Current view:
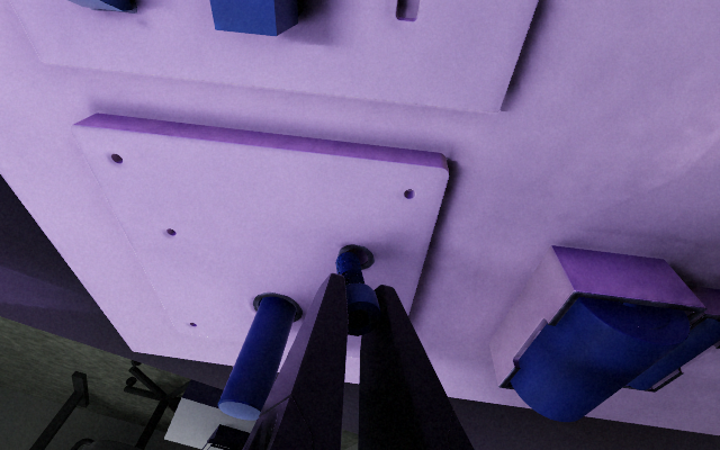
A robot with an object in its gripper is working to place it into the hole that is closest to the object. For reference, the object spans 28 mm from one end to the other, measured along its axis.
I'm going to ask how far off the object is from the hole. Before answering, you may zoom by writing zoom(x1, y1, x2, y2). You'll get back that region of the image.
zoom(260, 190, 410, 340)
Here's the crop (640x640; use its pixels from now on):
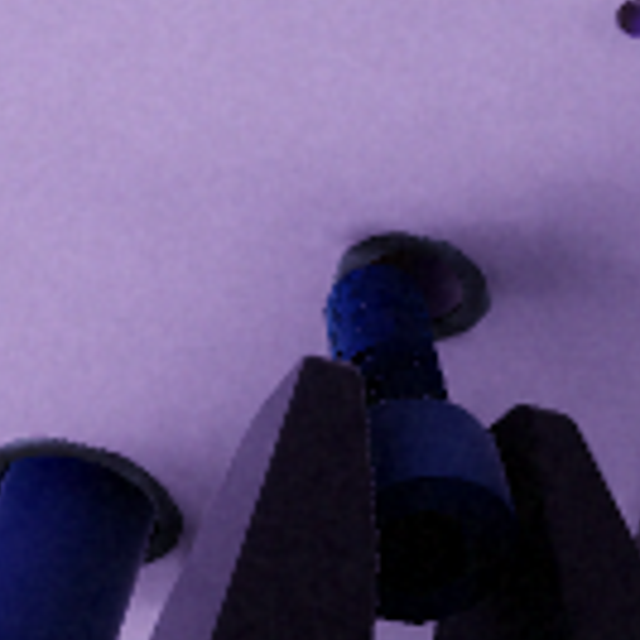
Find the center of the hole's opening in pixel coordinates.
(410, 290)
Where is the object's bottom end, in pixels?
(373, 302)
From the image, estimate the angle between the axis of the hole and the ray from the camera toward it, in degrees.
46°
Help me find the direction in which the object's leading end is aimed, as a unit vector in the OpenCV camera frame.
[-0.15, -0.46, 0.88]
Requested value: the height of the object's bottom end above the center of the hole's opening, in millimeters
3.3 mm
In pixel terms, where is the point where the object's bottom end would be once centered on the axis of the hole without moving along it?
(405, 319)
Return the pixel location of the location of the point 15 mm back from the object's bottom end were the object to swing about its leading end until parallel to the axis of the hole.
(344, 450)
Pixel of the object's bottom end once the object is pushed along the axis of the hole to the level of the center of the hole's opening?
(378, 273)
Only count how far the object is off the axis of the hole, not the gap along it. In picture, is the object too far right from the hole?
No
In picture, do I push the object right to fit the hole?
Yes
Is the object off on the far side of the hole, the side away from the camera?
No
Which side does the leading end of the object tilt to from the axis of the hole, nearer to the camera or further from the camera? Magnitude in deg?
further, 14°
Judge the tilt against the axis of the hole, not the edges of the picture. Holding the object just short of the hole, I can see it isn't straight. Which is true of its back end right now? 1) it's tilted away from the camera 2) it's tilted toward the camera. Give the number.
2
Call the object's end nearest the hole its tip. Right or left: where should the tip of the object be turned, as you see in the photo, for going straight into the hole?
right
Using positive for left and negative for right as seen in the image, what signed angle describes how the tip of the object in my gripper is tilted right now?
13°
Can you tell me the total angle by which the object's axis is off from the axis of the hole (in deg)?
19°
